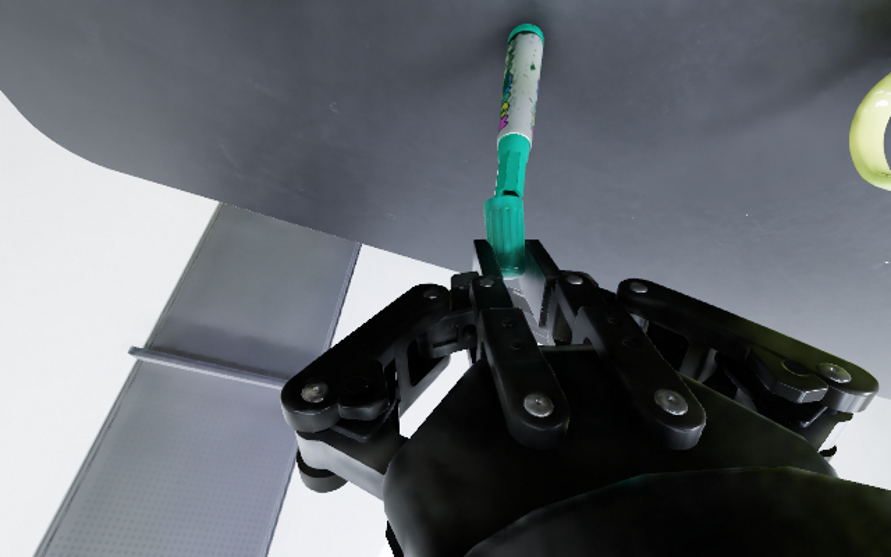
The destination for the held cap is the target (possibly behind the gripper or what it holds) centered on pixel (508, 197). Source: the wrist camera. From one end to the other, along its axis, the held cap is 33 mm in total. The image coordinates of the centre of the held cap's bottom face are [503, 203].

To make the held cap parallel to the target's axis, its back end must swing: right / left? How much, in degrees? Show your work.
Leading end at [503, 203]
30 mm back along its center line: [507, 269]
If it were straight, that would be at [496, 263]
The difference has a component of 12.0 px right
At about 2.46 px/mm, that's 12.0 / 2.46 = 4.9 mm
Its back end leans asin(4.9 / 30) = 9° that way, so its leading end points left
Final answer: Left, 9 deg

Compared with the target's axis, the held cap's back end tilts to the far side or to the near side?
Far side

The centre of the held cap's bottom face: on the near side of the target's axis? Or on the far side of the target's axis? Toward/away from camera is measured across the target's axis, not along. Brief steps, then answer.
Leading end at [503, 203], target at [508, 197]
Gap along the axis ≈ 5.2 mm
Pushed straight on, it lands at [504, 194]
Its miss has a component of 2.4 px to the near side
Scale that way ≈ 1.46 px/mm
Offset = 2.4 / 1.46 = 1.6 mm
Final answer: Near side
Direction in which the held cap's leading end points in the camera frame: [-0.02, -0.97, 0.25]
